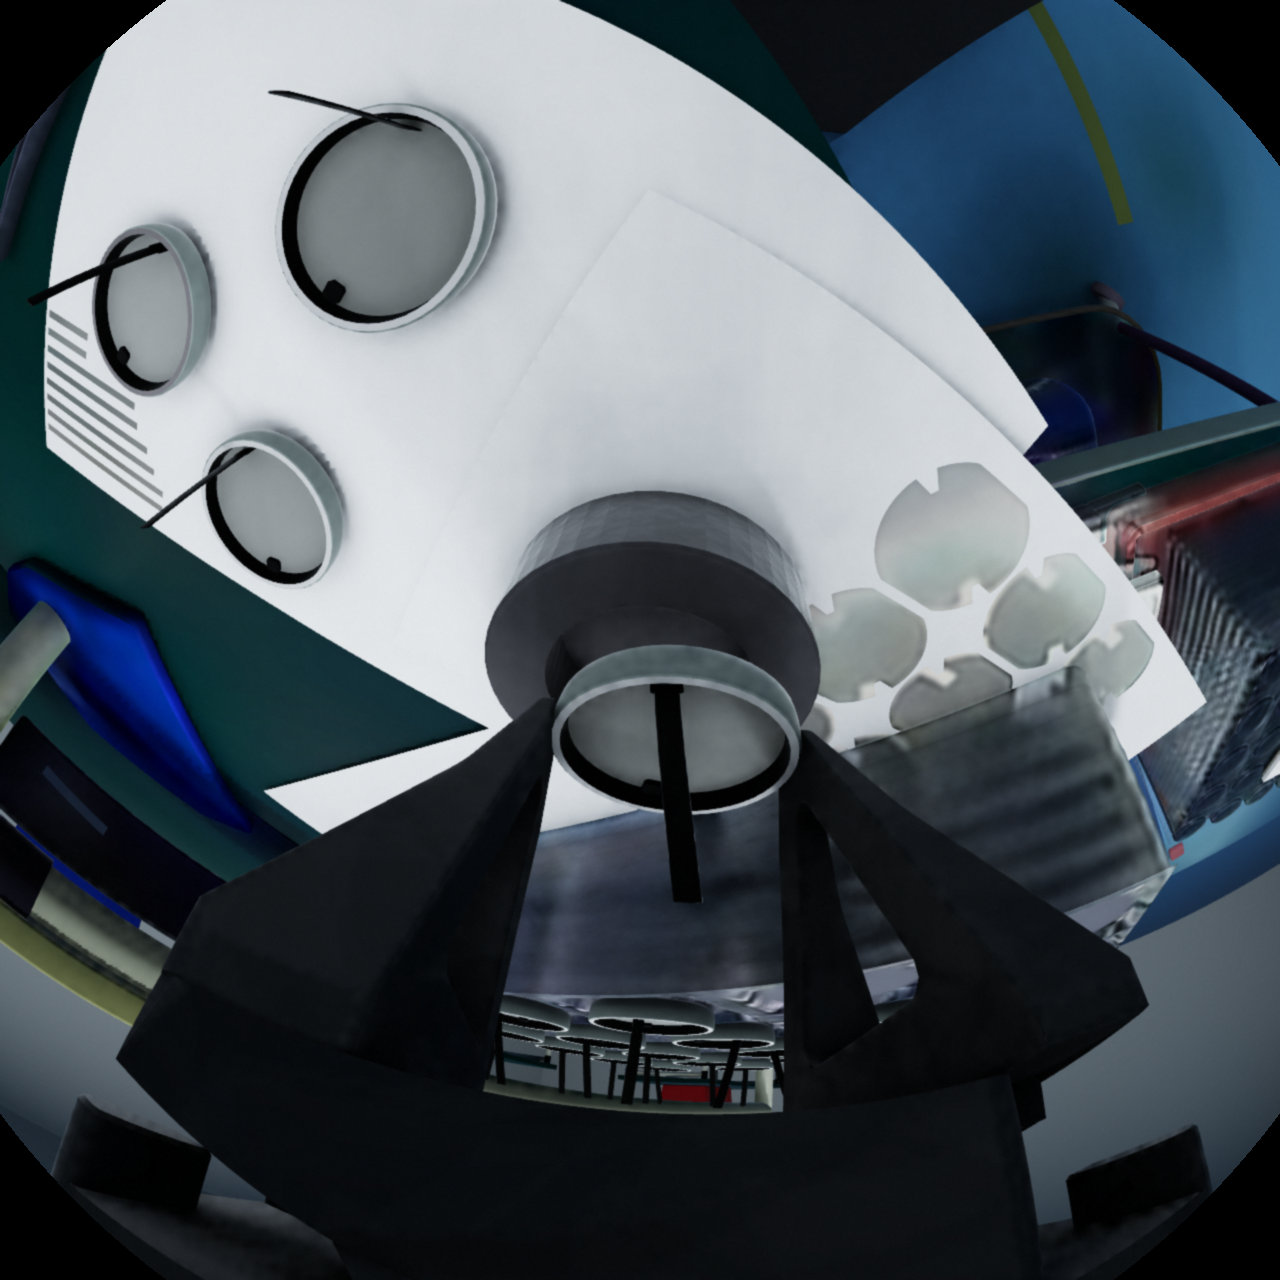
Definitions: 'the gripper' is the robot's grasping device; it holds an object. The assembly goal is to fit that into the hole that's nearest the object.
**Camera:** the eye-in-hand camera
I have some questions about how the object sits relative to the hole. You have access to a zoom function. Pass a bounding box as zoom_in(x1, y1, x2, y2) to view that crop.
zoom_in(390, 270, 1040, 920)
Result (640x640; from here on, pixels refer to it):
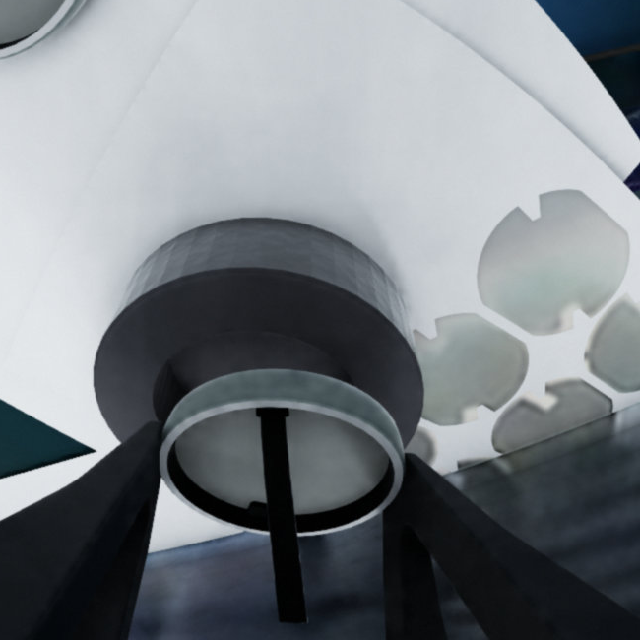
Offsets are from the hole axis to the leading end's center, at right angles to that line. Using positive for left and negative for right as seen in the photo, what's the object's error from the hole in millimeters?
-6.6 mm
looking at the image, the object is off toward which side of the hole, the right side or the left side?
the right side
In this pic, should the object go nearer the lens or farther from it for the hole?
Farther
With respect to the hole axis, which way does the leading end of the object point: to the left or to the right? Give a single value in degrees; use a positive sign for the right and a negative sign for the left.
0.7
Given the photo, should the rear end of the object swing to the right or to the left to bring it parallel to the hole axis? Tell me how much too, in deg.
0.7° right
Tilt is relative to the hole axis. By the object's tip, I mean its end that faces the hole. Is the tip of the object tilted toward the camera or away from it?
toward
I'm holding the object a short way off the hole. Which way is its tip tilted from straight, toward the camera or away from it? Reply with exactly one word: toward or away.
toward
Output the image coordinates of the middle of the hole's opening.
(255, 413)
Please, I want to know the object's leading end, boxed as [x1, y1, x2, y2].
[171, 363, 396, 500]
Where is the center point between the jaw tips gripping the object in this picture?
(280, 463)
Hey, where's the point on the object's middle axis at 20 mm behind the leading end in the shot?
(275, 531)
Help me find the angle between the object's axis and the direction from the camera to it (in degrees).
53.5
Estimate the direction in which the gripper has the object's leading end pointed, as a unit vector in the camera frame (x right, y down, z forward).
[0.11, -0.71, 0.70]
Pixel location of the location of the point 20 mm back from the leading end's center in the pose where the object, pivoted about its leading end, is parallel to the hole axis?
(277, 528)
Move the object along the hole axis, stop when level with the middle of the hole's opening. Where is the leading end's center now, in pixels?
(286, 384)
